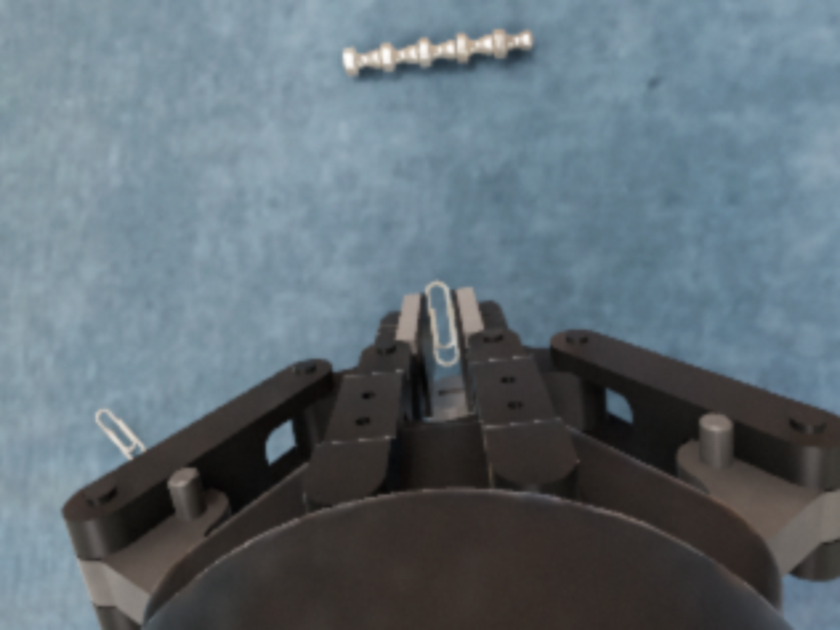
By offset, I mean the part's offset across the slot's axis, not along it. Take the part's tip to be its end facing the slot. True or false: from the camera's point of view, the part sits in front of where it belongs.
False
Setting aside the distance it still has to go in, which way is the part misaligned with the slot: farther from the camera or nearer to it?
Farther
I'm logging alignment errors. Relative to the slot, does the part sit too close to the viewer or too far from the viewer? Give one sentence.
It sits too far from the viewer.
